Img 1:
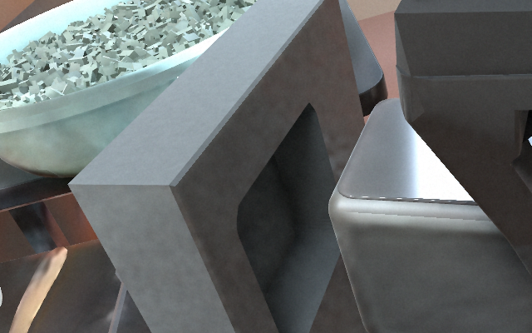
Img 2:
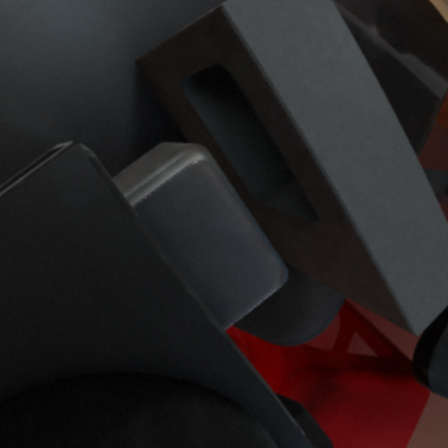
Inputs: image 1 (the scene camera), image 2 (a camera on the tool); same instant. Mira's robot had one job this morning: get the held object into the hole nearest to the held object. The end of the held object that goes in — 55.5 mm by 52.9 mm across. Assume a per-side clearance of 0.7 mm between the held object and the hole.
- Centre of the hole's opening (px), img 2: (243, 145)
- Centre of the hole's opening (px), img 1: (302, 225)
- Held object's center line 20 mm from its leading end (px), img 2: (179, 239)

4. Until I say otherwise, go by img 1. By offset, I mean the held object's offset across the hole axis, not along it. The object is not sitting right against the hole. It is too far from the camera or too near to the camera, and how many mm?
Too far from the camera, by 15.5 mm.

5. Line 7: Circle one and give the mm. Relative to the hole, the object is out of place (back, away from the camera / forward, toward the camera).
Back, away from the camera, 15.5 mm

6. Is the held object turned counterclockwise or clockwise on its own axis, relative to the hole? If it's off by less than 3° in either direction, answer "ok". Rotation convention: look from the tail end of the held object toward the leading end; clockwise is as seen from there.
ok
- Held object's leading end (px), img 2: (226, 203)

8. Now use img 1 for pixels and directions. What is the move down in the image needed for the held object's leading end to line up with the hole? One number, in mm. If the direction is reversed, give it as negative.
+4.2

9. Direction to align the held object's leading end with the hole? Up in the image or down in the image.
Down
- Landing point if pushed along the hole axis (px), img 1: (323, 212)
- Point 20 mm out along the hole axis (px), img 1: (372, 228)
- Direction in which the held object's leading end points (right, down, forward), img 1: [-0.89, 0.01, 0.46]
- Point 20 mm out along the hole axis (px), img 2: (194, 182)
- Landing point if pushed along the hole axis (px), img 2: (257, 178)
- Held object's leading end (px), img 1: (368, 213)

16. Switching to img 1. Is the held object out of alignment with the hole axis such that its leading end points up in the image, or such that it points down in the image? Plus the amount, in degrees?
0°

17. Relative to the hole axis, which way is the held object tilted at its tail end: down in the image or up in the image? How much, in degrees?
0°
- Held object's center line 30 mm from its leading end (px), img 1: (476, 216)
